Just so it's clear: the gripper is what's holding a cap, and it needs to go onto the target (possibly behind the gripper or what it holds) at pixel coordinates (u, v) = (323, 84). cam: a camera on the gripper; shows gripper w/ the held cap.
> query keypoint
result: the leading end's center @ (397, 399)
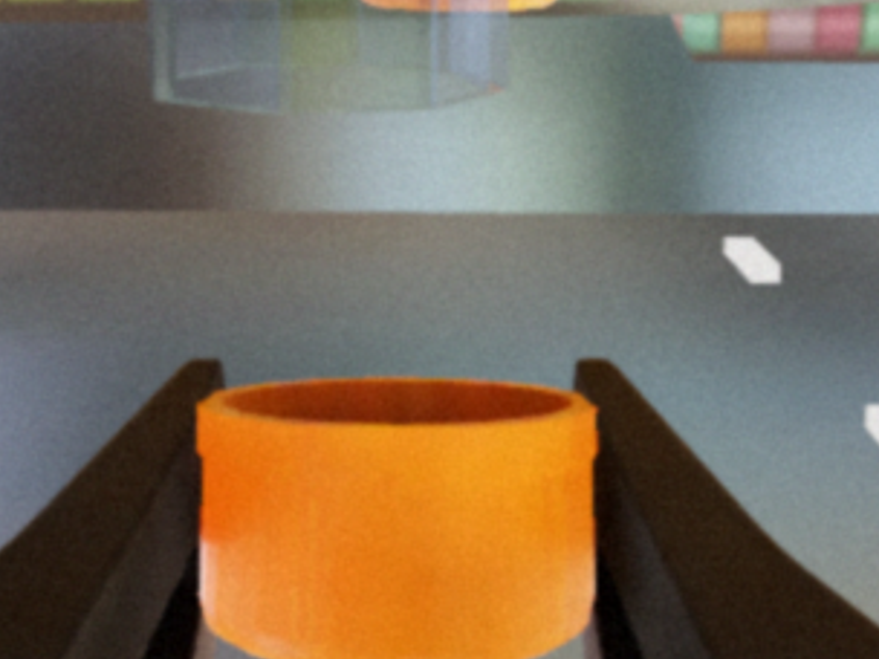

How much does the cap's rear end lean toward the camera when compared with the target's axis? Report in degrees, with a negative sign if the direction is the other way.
15
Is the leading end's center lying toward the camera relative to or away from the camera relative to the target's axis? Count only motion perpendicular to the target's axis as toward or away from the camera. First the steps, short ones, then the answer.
Leading end at (397, 399), target at (323, 84)
Gap along the axis ≈ 26.4 mm
Pushed straight on, it lands at (399, 69)
Its miss has a component of 15.1 px away from the camera
Scale that way ≈ 1.82 px/mm
Offset = 15.1 / 1.82 = 8.3 mm
=> away
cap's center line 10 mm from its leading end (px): (397, 533)
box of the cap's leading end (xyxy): [197, 377, 598, 428]
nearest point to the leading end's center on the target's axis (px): (323, 443)
